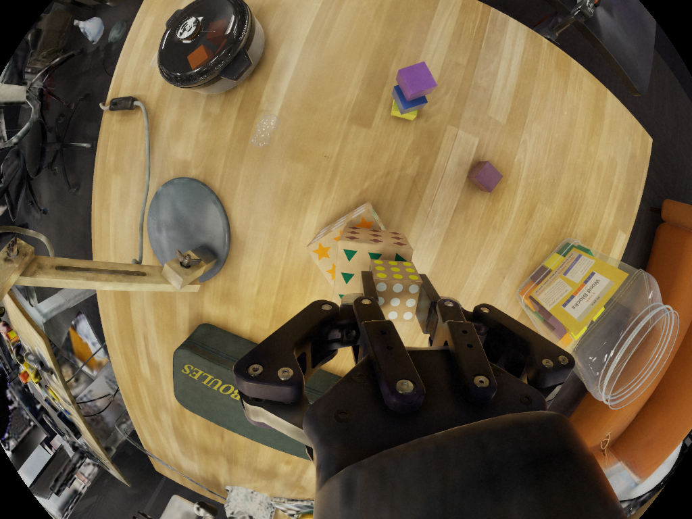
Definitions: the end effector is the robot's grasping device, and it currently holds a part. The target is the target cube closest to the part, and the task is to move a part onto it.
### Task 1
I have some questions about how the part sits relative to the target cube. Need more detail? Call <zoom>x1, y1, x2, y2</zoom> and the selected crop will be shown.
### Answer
<zoom>290, 190, 470, 370</zoom>
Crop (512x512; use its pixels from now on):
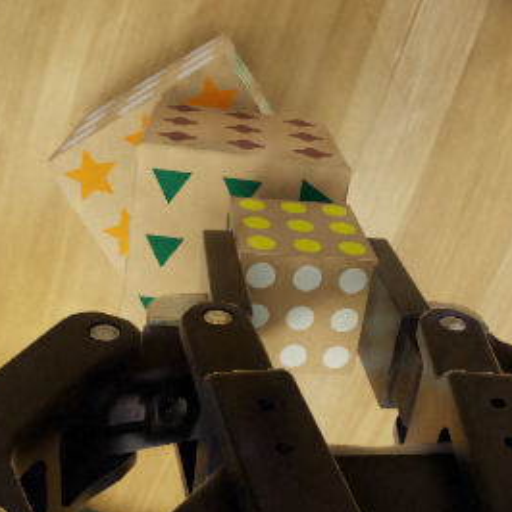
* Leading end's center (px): [281, 254]
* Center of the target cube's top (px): [231, 255]
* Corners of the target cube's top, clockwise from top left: [137, 141], [352, 169], [314, 357], [118, 333]
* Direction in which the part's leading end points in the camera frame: [0.01, -0.39, 0.92]
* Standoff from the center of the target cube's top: 7.6 mm
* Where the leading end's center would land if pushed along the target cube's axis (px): [279, 242]

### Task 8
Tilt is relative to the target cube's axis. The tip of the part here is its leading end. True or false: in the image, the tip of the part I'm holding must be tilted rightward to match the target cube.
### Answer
True

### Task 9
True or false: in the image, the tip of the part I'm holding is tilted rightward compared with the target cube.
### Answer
False

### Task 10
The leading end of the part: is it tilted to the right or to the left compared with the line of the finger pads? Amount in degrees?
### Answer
0°

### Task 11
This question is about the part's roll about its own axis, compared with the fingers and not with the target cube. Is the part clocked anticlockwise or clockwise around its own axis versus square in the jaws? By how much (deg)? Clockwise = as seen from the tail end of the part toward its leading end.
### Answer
Clockwise, 1°

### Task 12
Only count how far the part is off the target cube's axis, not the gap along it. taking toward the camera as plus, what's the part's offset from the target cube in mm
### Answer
+2.2 mm

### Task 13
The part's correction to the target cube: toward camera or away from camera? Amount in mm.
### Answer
Away from camera, 2.2 mm.

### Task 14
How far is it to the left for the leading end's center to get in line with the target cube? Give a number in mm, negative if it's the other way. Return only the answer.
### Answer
12.5

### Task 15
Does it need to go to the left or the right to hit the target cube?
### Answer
left

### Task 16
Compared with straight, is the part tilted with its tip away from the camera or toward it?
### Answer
It's tilted with its tip toward the camera.

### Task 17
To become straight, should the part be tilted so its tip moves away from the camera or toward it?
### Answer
It should be tilted so its tip moves away from the camera.
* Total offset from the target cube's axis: 12.7 mm
